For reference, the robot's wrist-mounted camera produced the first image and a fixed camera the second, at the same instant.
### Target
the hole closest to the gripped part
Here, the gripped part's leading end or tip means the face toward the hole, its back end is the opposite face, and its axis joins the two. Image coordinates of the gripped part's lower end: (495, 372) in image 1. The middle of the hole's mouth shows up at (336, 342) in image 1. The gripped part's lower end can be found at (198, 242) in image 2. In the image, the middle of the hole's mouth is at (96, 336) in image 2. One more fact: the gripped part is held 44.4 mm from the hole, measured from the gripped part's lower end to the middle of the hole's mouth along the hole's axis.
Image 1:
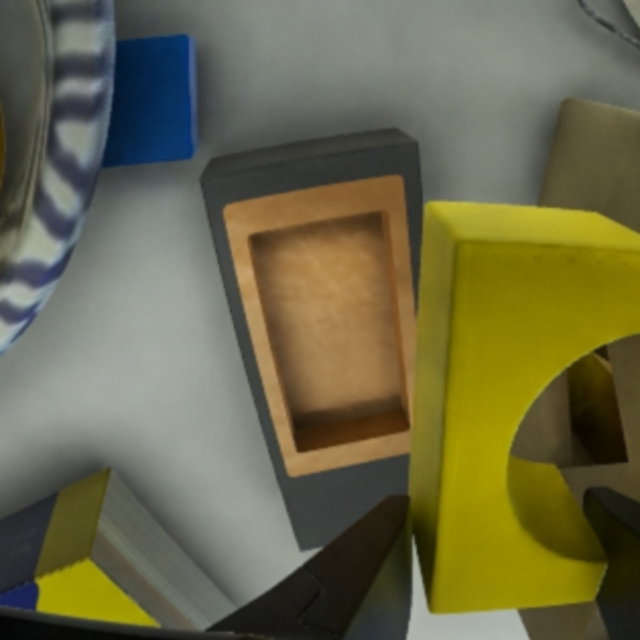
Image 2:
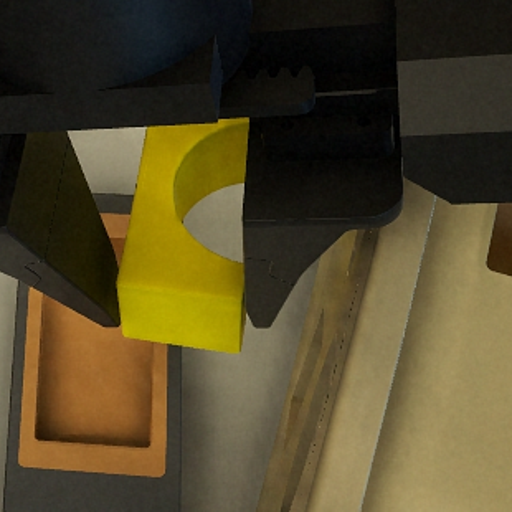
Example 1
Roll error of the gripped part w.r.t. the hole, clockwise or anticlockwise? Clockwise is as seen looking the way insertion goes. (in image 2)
Clockwise
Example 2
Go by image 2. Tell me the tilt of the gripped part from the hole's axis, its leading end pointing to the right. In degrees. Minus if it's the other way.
7
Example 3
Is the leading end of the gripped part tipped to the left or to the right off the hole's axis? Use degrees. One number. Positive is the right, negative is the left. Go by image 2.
7
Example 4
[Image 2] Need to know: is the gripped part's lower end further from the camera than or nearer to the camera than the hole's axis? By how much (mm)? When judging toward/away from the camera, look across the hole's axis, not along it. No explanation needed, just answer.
15.1 mm further
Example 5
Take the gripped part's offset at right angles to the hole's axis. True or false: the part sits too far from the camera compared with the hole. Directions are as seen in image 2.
True
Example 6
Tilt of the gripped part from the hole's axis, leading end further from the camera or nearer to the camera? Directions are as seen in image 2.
Nearer
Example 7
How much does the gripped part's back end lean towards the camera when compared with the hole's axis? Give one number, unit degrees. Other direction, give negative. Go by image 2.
-5
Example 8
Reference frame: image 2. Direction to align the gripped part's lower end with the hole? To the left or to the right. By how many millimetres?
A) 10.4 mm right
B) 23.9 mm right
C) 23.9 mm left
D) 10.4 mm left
C
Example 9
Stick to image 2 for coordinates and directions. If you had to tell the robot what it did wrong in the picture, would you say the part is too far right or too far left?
I'd say it's too far right.
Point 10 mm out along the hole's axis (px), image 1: (341, 362)
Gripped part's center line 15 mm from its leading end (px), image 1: (517, 414)
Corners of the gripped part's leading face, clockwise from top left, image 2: (160, 140), (271, 152), (241, 356), (121, 338)
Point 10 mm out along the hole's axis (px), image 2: (96, 325)
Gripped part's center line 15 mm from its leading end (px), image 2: (196, 214)
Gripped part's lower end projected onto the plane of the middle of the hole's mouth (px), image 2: (185, 301)
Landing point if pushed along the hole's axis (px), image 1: (432, 279)
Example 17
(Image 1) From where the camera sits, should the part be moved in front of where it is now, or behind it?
behind
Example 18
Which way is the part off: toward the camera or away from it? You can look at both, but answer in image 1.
Toward the camera, 5.4 mm.
